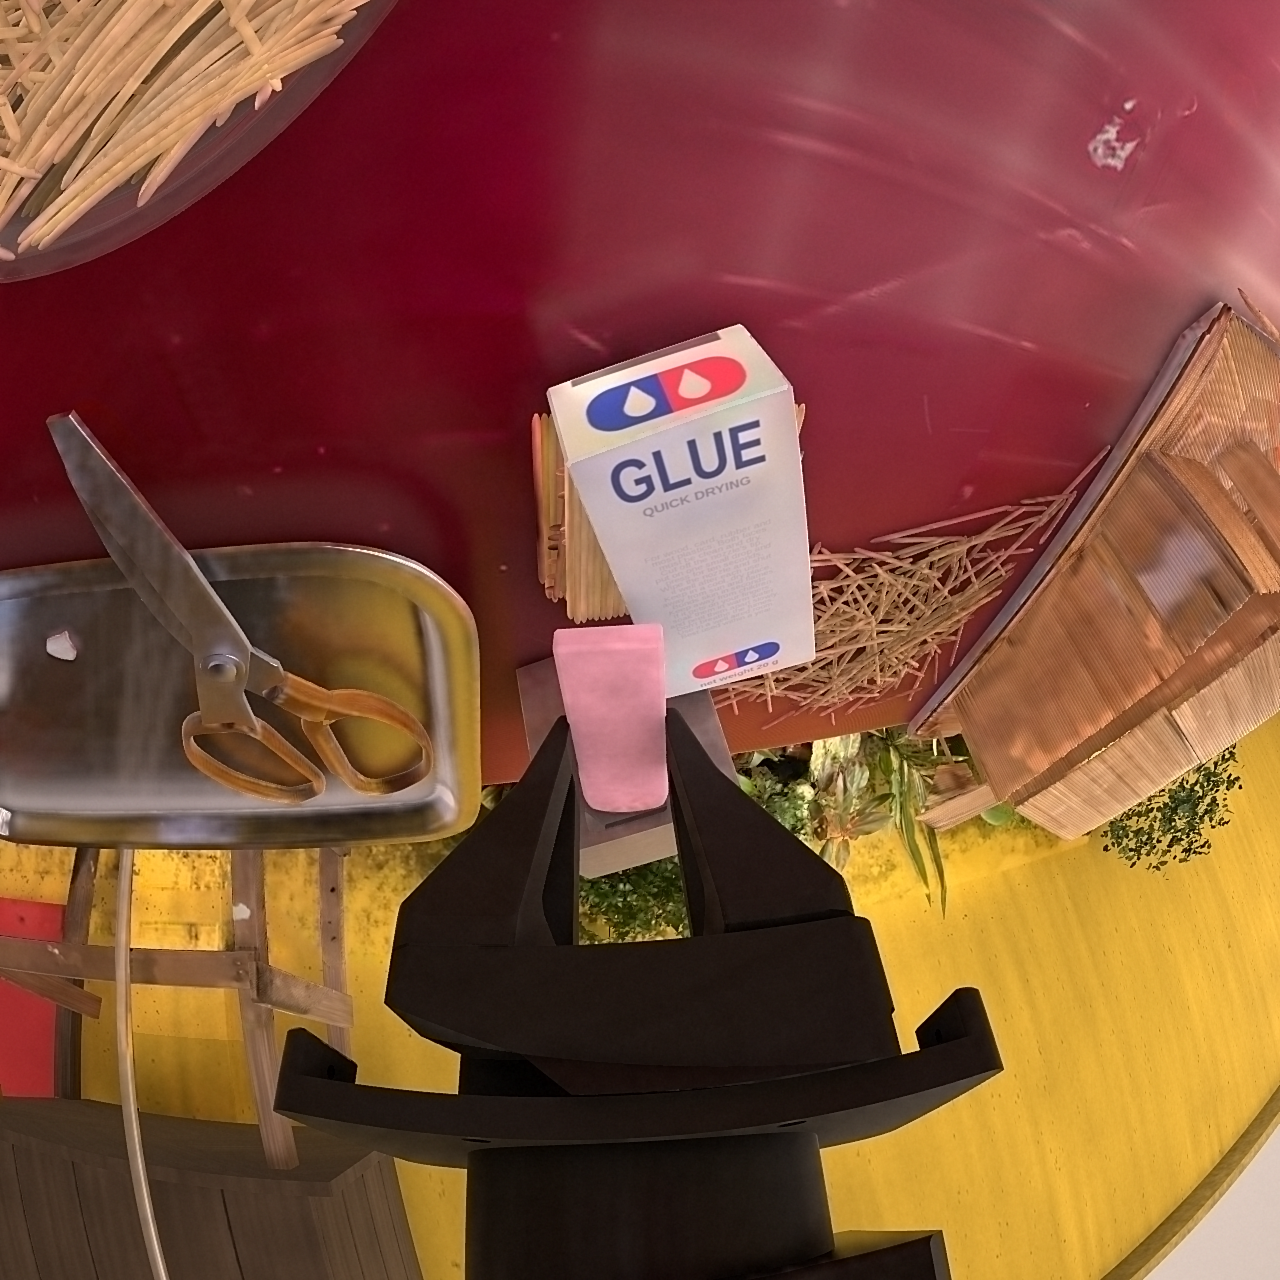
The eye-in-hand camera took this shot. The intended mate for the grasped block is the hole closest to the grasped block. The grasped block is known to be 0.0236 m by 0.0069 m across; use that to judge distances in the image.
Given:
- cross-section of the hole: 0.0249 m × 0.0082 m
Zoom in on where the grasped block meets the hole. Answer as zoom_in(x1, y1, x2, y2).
zoom_in(470, 610, 740, 880)
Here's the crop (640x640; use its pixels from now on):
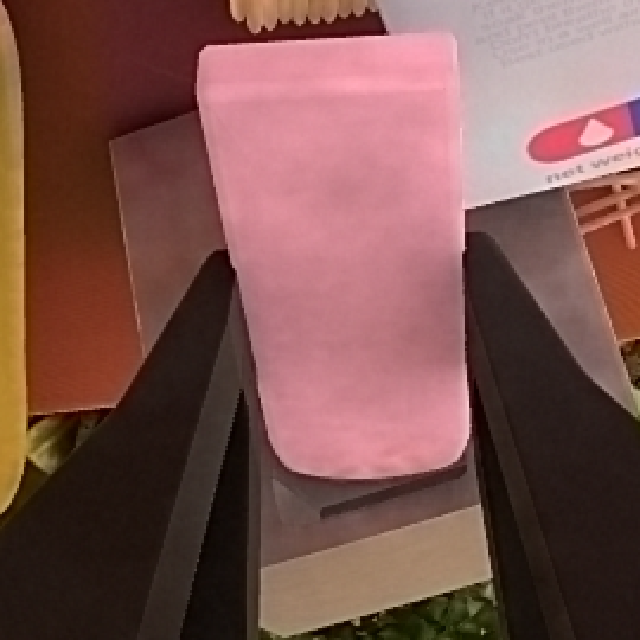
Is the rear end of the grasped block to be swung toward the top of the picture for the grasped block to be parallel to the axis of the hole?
no
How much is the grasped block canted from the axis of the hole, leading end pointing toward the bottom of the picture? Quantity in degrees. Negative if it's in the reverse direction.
17
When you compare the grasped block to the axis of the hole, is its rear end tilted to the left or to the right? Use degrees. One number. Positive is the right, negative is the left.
10
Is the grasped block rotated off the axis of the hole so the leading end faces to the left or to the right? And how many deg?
10° left
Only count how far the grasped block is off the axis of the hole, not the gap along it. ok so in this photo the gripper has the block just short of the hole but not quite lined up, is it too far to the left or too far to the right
too far to the right
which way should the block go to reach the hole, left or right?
left
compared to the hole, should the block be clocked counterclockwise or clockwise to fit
counterclockwise
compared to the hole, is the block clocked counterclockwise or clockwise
clockwise
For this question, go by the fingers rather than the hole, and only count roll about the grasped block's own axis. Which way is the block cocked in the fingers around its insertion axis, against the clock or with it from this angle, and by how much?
With the clock, 2°
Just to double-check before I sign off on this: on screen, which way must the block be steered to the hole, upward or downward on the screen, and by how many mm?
Downward, 0.6 mm
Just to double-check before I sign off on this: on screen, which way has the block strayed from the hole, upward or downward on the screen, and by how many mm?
Upward, 0.6 mm
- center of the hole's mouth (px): (368, 473)
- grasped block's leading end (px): (374, 459)
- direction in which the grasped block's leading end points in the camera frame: [0.05, 0.73, 0.68]
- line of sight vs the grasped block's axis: 32°
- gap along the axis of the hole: 4.2 mm
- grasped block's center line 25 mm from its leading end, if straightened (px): (314, 399)
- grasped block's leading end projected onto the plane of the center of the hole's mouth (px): (382, 467)
